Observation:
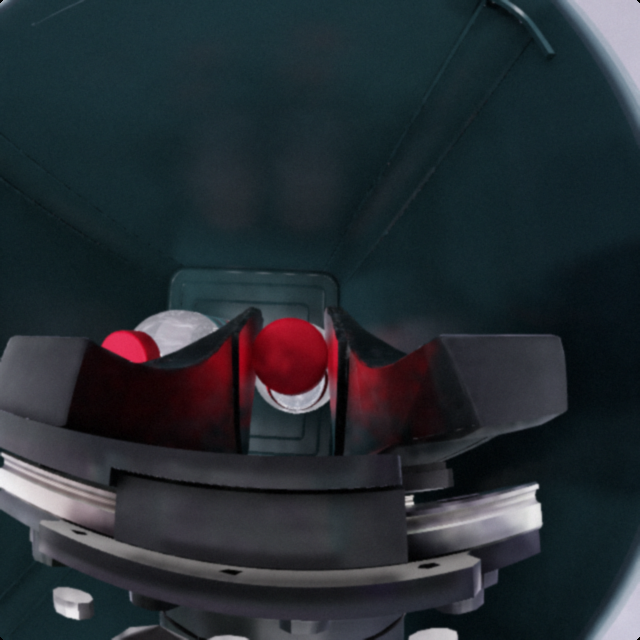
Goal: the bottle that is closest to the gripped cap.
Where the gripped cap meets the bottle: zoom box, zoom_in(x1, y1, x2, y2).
zoom_in(180, 240, 370, 430)
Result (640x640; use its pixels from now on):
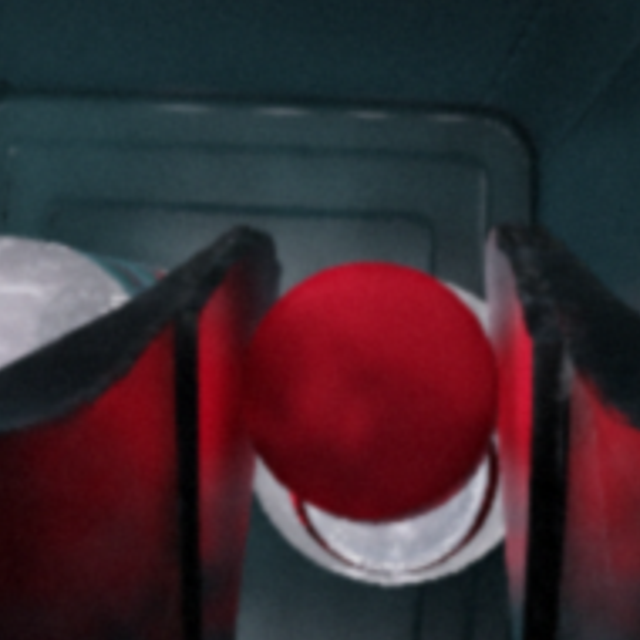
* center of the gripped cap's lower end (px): x=377, y=402
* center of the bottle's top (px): x=392, y=485
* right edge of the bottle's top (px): x=484, y=484
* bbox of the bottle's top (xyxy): [301, 394, 482, 572]
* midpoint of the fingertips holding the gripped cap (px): x=376, y=200
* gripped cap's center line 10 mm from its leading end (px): x=369, y=390
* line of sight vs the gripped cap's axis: 10 degrees
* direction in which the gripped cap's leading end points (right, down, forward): [0.00, 0.27, 0.96]
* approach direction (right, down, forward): [-0.07, 0.05, 1.00]
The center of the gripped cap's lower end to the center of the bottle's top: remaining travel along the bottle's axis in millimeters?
Unclear when looking along the axis: probably 0 to 16 mm. A side view would help.
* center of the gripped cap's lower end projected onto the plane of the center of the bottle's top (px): x=377, y=399
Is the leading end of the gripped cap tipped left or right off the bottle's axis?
right
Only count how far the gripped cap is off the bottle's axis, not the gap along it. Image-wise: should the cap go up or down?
Down
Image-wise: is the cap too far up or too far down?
Too far up
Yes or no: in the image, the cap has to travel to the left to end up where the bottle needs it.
No
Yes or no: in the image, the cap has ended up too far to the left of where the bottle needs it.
Yes
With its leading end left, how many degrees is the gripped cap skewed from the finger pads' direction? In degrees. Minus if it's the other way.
-1
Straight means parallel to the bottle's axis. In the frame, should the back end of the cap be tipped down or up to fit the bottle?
down
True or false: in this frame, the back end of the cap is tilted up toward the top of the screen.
True
